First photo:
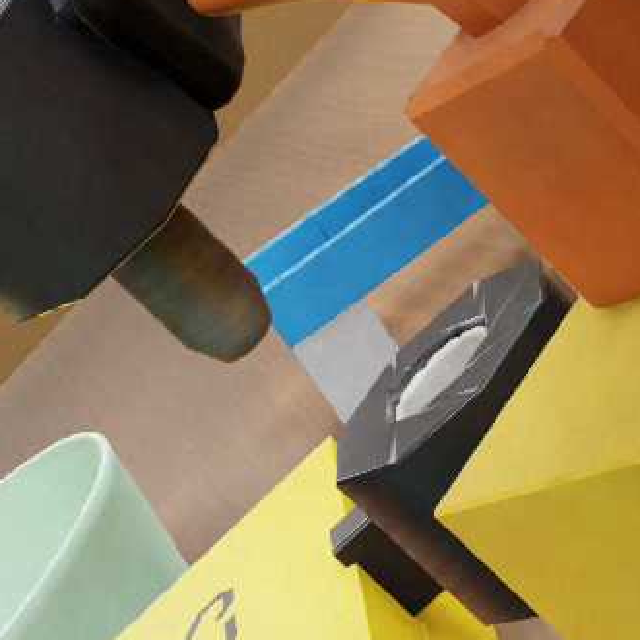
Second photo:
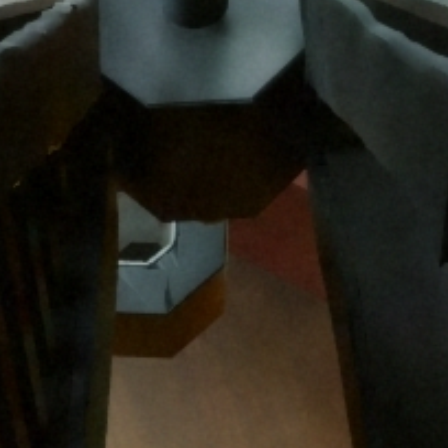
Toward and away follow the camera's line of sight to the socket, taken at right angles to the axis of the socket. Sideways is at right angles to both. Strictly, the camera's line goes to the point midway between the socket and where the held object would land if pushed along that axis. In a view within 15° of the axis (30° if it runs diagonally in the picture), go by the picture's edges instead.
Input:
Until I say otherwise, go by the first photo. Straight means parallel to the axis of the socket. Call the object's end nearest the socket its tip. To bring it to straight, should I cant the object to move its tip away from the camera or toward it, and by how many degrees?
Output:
Tip toward the camera, 7°
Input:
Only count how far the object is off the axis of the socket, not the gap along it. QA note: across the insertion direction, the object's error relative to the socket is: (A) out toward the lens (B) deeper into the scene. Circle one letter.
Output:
B
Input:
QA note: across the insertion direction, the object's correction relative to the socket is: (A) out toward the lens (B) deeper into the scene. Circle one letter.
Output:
A
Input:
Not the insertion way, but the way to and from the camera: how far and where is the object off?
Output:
4.0 mm too far from the camera
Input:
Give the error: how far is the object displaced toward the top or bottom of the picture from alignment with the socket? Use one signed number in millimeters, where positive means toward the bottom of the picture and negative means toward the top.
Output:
+7.6 mm
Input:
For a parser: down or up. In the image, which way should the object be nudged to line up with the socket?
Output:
up
